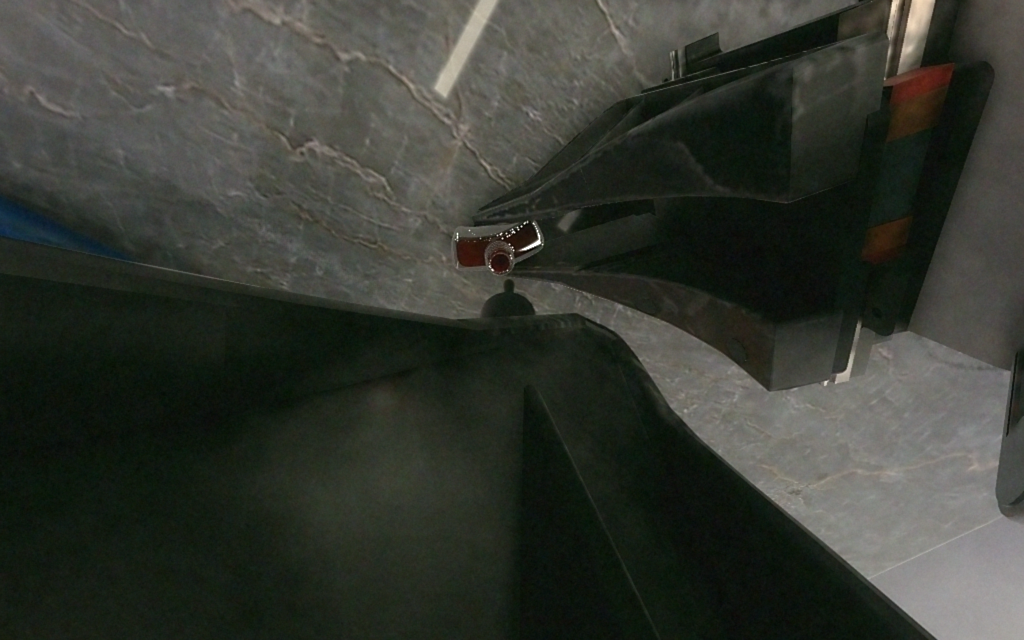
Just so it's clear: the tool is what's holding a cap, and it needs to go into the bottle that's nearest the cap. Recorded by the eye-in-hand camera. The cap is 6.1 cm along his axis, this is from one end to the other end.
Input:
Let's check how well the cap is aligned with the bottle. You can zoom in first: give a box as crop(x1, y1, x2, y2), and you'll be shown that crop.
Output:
crop(470, 240, 570, 340)
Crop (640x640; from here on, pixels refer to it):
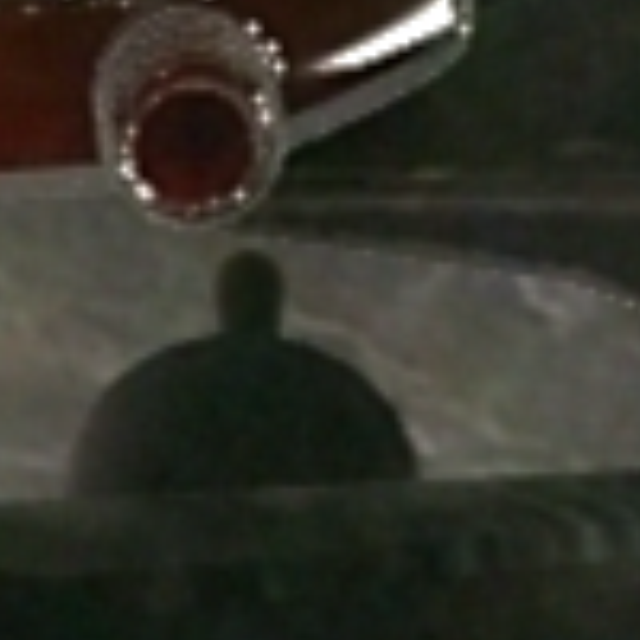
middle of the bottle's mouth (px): (193, 147)
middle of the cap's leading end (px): (249, 274)
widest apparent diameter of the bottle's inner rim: 119 px
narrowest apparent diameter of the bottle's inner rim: 113 px
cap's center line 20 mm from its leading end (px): (242, 444)
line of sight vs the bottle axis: 19 degrees
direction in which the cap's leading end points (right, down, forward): [0.01, -0.48, 0.88]
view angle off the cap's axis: 22 degrees
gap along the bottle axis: 21.0 mm
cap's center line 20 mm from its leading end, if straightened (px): (285, 445)
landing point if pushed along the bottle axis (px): (221, 145)
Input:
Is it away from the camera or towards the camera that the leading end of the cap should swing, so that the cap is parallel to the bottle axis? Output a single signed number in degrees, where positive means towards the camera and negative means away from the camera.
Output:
1
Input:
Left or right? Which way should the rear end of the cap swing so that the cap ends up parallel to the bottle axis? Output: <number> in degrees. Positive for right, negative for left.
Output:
5
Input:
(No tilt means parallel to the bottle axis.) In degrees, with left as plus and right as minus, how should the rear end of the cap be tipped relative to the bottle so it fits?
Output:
-5°
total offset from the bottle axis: 1.7 mm
